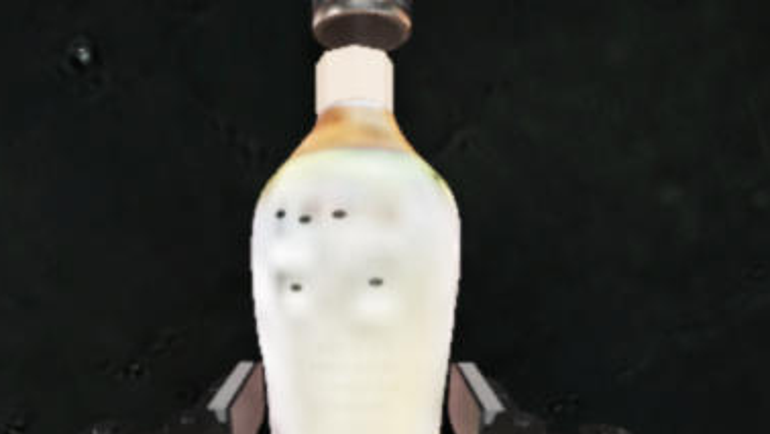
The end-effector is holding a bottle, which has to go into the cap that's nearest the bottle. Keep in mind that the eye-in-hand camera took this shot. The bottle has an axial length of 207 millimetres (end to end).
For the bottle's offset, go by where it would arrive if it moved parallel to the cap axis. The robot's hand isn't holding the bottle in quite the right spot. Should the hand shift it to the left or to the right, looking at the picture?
It should shift it to the right.
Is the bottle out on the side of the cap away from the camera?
Yes
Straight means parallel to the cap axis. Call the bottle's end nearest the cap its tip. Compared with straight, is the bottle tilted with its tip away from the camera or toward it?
It's tilted with its tip away from the camera.
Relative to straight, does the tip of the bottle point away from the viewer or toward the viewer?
away
